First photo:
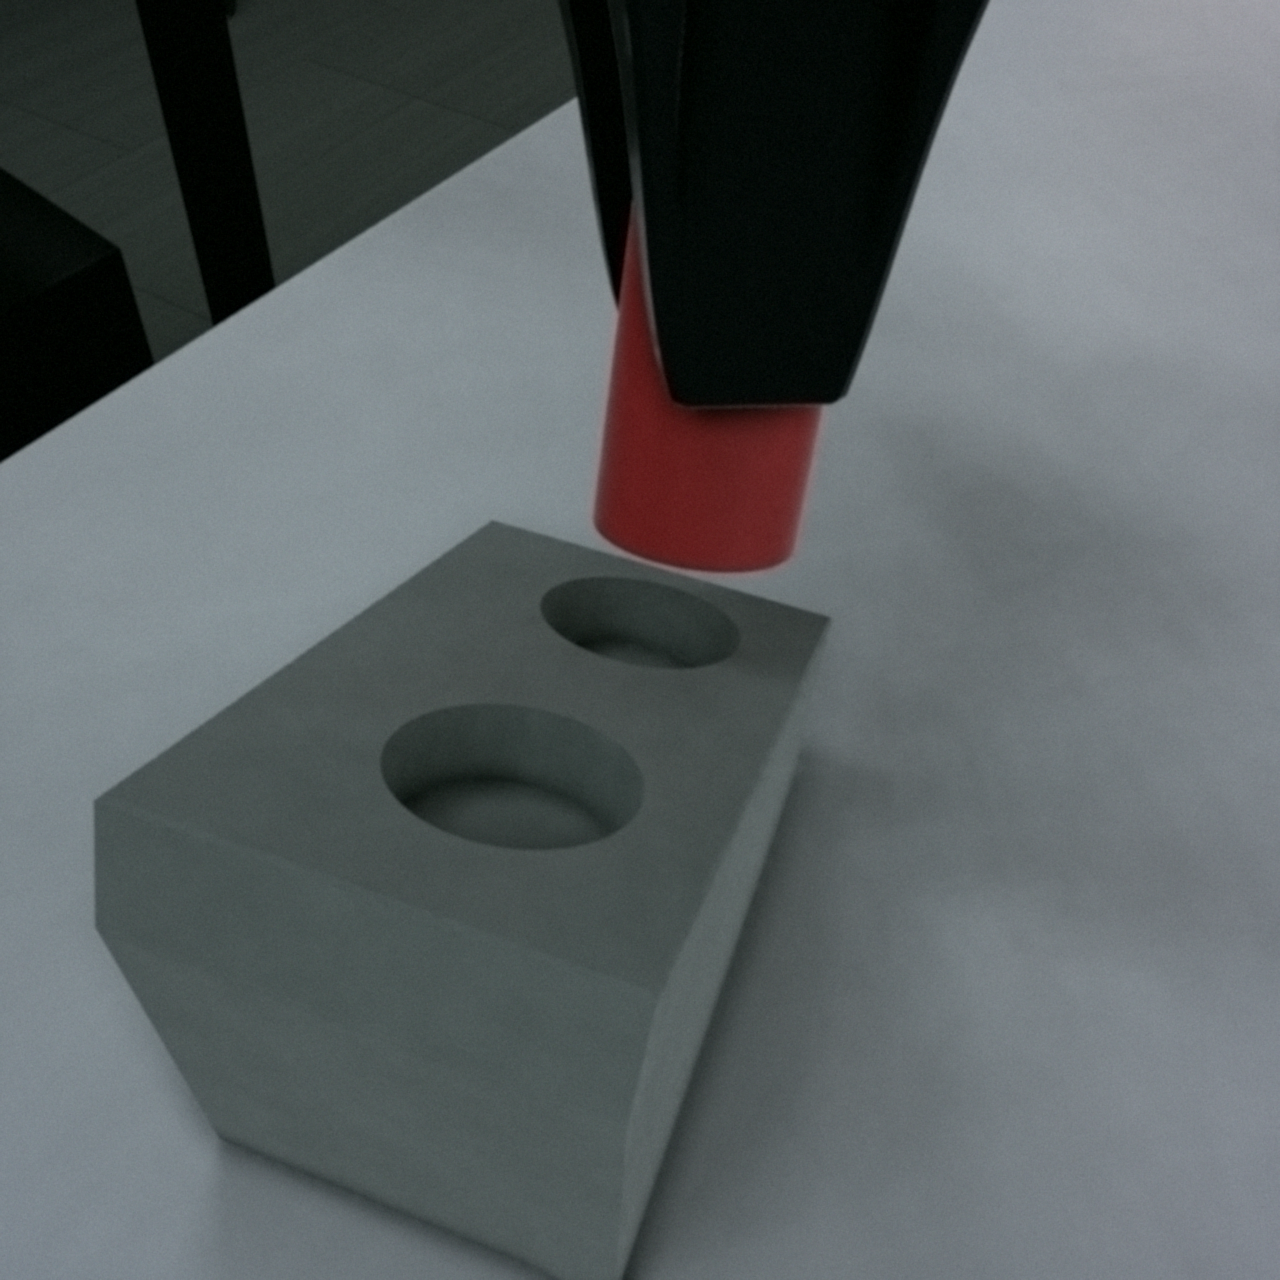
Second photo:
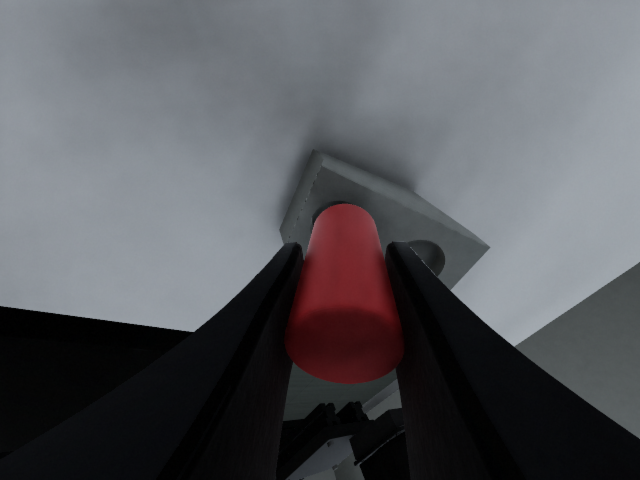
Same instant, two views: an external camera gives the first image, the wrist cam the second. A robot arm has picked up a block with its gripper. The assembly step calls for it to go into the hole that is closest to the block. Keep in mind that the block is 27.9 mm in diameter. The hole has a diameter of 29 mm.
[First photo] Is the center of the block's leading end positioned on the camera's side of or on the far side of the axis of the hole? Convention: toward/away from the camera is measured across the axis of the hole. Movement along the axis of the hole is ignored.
camera's side
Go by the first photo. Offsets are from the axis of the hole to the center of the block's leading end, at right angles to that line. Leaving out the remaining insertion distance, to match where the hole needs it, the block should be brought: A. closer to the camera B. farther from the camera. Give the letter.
B
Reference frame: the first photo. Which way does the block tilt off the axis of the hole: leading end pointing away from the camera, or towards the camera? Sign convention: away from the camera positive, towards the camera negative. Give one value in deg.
-1
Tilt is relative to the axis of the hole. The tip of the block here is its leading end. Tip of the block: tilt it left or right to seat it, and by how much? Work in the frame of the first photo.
Left by 3°
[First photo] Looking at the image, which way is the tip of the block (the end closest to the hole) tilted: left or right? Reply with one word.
right
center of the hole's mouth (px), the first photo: x=641, y=619
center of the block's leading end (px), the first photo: x=693, y=535
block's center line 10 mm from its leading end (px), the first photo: x=704, y=464
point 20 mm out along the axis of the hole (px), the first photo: x=667, y=487
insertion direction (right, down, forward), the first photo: [-0.18, 0.89, 0.43]
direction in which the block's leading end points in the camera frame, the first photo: [-0.13, 0.90, 0.42]
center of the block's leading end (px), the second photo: x=344, y=232
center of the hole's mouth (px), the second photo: x=338, y=228
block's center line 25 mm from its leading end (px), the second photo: x=343, y=265
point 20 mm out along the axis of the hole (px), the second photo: x=337, y=246
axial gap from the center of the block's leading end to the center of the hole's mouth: 14.7 mm
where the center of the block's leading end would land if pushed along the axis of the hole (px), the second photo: x=343, y=220
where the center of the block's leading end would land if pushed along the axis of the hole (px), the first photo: x=673, y=631
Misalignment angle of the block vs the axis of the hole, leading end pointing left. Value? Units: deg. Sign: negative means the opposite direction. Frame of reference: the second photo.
-1
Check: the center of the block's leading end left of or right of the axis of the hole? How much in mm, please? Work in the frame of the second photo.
2.9 mm right
